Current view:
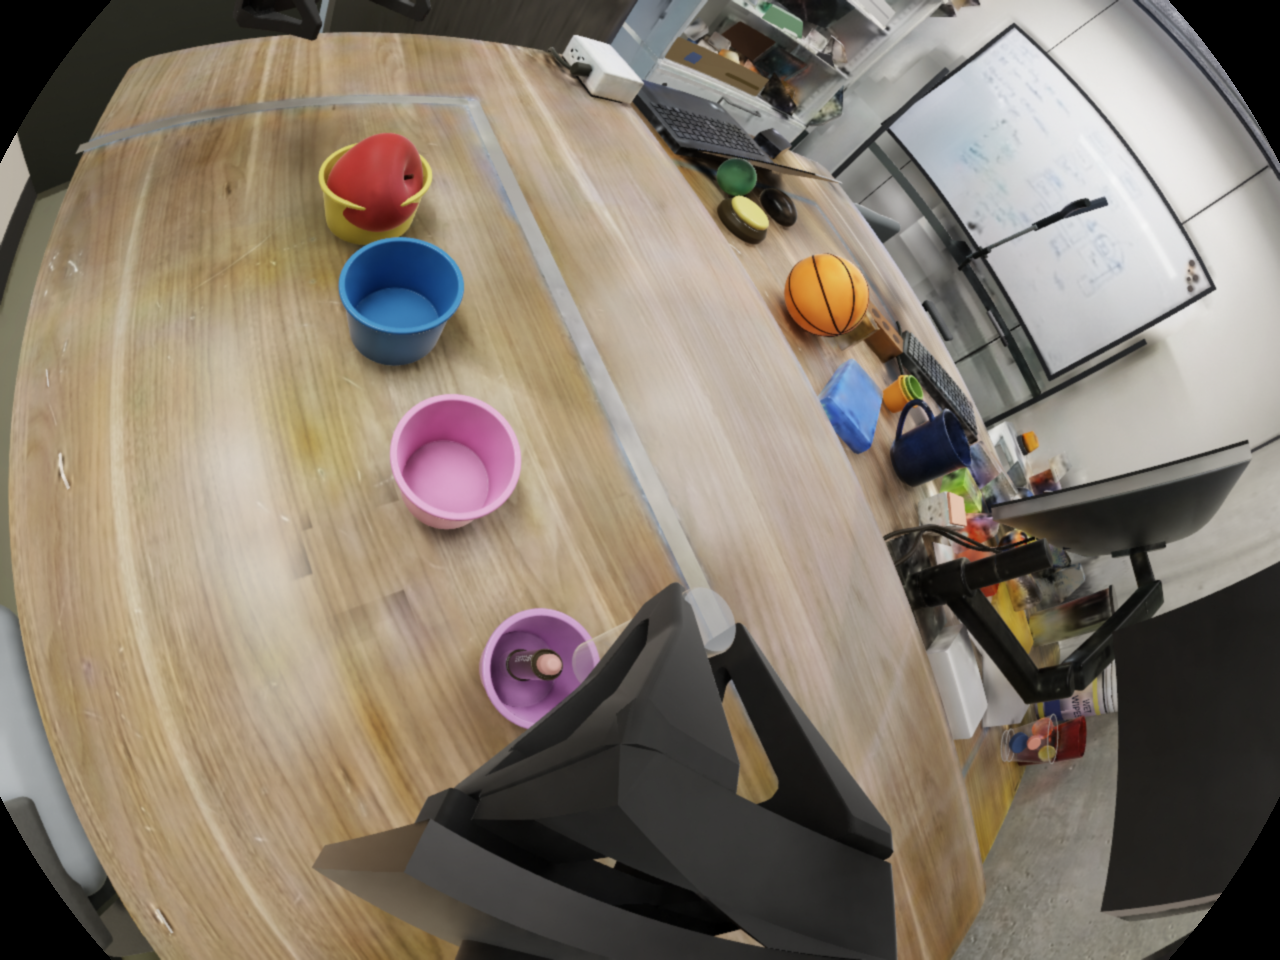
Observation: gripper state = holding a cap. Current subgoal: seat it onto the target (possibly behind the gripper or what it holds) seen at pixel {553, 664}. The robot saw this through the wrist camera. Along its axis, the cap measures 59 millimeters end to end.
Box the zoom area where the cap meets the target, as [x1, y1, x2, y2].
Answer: [470, 570, 620, 720]
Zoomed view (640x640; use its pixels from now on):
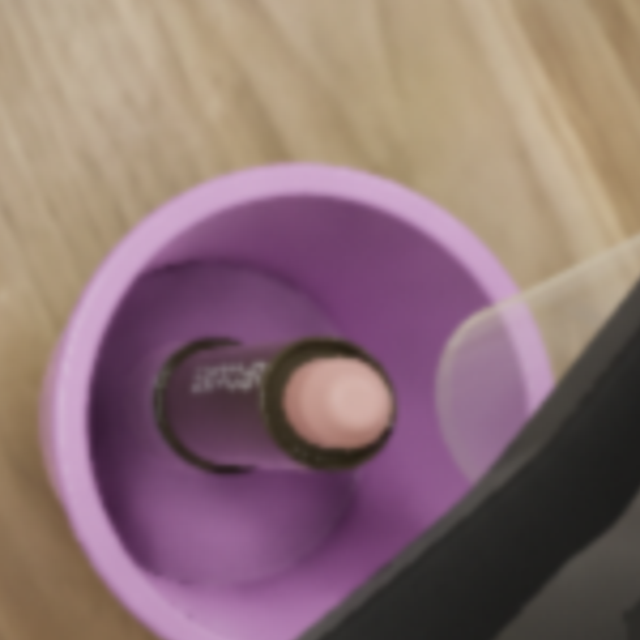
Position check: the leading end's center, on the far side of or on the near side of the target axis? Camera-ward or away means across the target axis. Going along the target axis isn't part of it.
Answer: near side
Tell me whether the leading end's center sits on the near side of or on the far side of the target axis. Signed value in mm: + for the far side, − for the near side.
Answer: -2.9
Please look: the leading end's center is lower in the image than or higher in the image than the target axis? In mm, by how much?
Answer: 1.3 mm lower
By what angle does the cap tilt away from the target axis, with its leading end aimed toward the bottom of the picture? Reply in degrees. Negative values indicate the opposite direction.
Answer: +10
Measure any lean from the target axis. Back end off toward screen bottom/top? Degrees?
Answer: Toward screen top, 10°
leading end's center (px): (543, 412)
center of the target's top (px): (358, 402)
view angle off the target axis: 20 degrees
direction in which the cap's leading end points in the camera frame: [-0.57, 0.48, 0.66]
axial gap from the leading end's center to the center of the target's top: 53.5 mm
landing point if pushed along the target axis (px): (332, 414)
